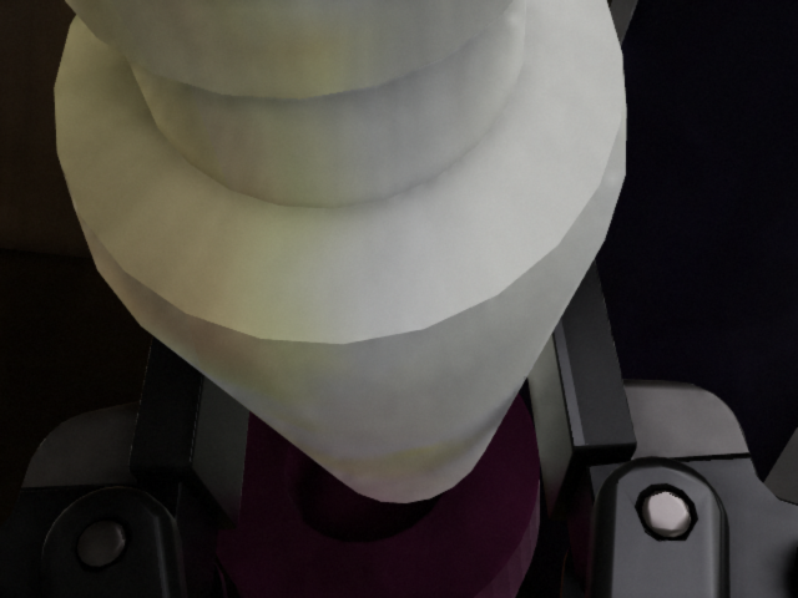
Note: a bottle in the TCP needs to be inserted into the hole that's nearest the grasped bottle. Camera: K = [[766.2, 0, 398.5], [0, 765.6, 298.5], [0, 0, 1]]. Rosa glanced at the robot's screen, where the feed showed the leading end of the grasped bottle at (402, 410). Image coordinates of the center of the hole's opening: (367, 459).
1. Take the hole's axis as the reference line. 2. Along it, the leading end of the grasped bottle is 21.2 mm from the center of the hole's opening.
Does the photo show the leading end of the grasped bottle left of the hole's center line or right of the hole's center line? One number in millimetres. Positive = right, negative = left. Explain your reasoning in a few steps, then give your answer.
Leading end at (402, 410), hole at (367, 459)
Gap along the axis ≈ 21.2 mm
Pushed straight in, it lands at (414, 453)
Its miss has a component of 46.2 px right
Scale that way ≈ 4.01 px/mm
Offset = 46.2 / 4.01 = 11.5 mm
Final answer: 11.5
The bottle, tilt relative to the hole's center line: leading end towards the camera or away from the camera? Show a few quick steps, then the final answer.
If it were straight, the bottle would be seen about 31° from end-on
It's seen about 10° from end-on
Its rear end leans 31 - 10 = 21° towards the camera, so its leading end points away from the camera
Final answer: away
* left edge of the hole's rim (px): (284, 488)
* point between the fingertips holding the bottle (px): (382, 232)
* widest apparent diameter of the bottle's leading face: 184 px
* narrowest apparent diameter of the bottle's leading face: 177 px
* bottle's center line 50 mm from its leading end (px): (394, 359)
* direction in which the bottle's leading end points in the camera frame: [0.03, 0.31, 0.95]
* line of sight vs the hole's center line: 29°
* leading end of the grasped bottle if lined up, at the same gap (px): (351, 417)
